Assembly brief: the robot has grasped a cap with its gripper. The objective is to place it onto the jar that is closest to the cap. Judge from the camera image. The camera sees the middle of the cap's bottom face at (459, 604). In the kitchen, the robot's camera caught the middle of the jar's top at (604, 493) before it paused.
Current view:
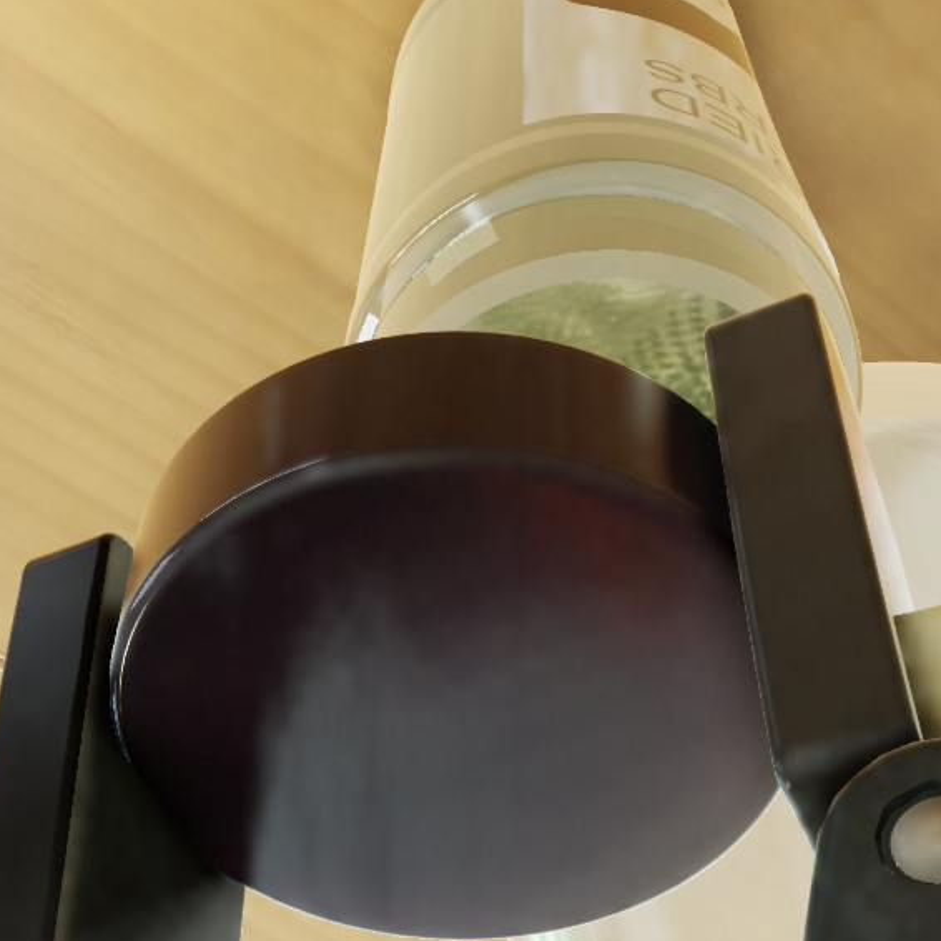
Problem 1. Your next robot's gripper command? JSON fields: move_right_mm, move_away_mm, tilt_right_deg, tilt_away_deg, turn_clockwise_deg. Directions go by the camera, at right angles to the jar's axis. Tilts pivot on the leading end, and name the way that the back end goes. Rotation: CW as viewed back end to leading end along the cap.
{"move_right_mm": 10.4, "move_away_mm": 0.3, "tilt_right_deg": -1, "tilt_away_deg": -7, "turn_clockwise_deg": 0}
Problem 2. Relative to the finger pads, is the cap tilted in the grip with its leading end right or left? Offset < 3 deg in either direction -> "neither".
neither
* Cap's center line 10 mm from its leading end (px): (457, 708)
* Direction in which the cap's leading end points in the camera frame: [0.02, -0.69, 0.73]
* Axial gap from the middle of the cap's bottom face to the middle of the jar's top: 15 mm
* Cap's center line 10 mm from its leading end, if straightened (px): (454, 692)
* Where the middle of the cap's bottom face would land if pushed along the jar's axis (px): (465, 492)
